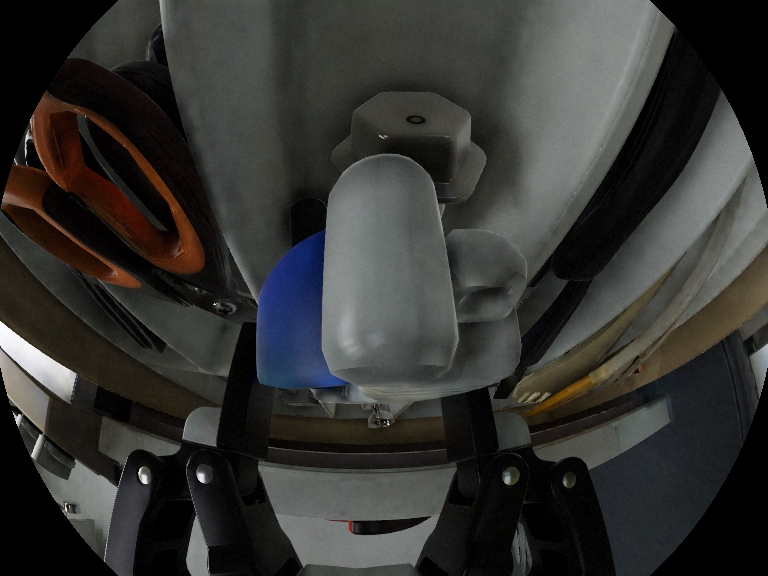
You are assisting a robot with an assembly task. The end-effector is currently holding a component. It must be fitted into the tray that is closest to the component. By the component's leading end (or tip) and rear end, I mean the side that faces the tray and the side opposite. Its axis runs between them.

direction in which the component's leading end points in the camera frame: [0.00, -0.90, 0.44]
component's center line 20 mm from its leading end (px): (355, 391)
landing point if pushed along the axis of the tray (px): (358, 299)
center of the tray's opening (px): (383, 294)
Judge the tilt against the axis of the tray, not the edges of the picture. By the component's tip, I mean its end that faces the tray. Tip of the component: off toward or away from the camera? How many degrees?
Toward, 8.4°
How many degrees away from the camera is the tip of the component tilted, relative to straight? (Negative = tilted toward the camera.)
-8.4°
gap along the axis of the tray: 13 mm
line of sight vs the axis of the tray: 57.0 degrees
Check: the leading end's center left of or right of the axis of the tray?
left
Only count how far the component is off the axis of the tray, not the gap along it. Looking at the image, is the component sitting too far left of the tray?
Yes
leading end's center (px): (357, 330)
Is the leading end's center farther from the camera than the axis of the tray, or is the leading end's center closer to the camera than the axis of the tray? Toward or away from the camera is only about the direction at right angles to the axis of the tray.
farther
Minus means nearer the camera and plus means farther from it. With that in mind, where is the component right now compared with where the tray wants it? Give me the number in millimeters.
+3 mm
